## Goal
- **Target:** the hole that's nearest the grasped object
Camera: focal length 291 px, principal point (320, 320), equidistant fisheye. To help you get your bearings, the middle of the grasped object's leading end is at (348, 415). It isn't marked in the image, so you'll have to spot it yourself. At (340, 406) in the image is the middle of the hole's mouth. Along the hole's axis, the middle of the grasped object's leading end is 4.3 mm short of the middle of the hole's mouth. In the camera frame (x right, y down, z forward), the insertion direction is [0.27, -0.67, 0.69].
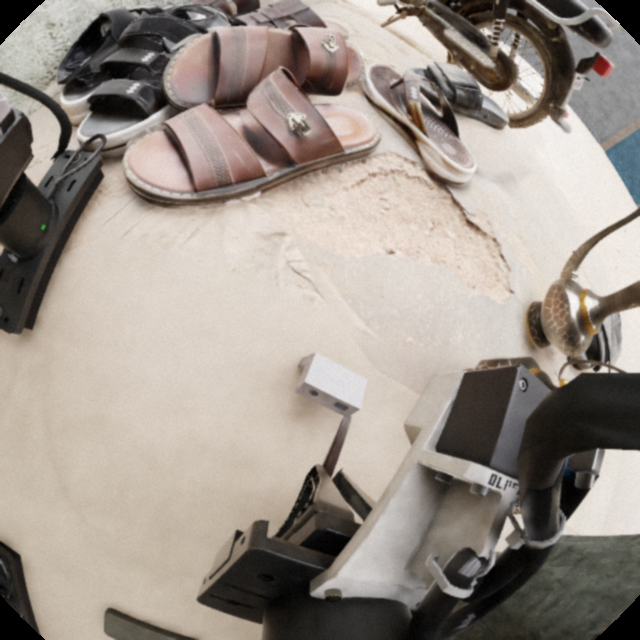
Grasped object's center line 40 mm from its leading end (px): (327, 468)
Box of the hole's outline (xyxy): [332, 401, 349, 411]
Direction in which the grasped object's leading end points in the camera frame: [0.37, -0.78, 0.51]
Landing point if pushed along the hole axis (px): (349, 410)
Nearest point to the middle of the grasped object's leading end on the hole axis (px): (339, 411)

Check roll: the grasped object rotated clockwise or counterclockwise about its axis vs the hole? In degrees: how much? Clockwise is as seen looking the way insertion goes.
Hard to tell from this view: probably between 21.0° clockwise and 29.0° counterclockwise. I'd look again from closer, or from another side.

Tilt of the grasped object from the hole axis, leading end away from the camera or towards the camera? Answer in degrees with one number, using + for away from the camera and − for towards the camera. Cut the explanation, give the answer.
-12.7

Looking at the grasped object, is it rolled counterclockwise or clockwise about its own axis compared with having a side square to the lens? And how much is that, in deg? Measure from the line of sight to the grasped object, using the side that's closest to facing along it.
Can't tell exactly from this view: somewhere between 59.0° clockwise and 9.0° clockwise. A closer look or another angle would help.

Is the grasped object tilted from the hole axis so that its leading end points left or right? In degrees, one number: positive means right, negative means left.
5.2

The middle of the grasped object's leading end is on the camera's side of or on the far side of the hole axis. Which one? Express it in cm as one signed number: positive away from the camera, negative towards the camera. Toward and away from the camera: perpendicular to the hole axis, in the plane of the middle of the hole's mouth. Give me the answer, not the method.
0.20

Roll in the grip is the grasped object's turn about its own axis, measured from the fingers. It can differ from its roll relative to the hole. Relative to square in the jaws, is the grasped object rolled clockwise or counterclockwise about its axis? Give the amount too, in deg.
Can't tell exactly from this view: somewhere between 21.0° clockwise and 29.0° counterclockwise. A closer look or another angle would help.
